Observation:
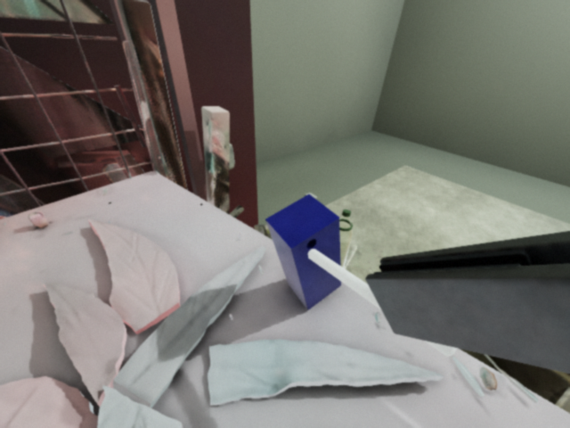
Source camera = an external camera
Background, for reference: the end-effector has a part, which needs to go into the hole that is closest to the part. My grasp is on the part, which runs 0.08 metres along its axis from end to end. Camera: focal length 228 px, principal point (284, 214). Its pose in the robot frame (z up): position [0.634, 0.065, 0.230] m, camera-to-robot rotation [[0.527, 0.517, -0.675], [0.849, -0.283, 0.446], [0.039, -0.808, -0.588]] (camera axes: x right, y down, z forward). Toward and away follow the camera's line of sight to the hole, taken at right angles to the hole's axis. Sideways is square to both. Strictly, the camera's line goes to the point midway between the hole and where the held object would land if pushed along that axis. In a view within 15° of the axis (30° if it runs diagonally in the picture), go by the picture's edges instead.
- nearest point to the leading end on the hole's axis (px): (315, 247)
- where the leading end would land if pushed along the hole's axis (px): (306, 248)
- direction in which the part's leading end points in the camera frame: [-0.71, -0.44, 0.54]

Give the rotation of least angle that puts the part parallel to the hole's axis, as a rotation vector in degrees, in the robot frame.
[0, -1, -14]
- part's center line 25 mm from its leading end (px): (344, 276)

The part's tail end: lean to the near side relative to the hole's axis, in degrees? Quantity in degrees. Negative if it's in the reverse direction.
-9

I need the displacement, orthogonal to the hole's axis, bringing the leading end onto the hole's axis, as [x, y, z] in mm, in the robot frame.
[0.0, 3.9, 2.0]
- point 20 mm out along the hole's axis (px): (332, 265)

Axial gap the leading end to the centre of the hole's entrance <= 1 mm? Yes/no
no

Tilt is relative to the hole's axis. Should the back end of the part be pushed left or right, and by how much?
Left, 11°

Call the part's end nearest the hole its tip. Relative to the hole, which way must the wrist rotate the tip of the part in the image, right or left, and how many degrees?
Right, 11 degrees

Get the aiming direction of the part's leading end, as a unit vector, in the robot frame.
[-0.97, -0.24, 0.01]

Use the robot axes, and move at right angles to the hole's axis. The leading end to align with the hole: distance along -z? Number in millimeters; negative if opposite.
-2.0
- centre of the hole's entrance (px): (311, 244)
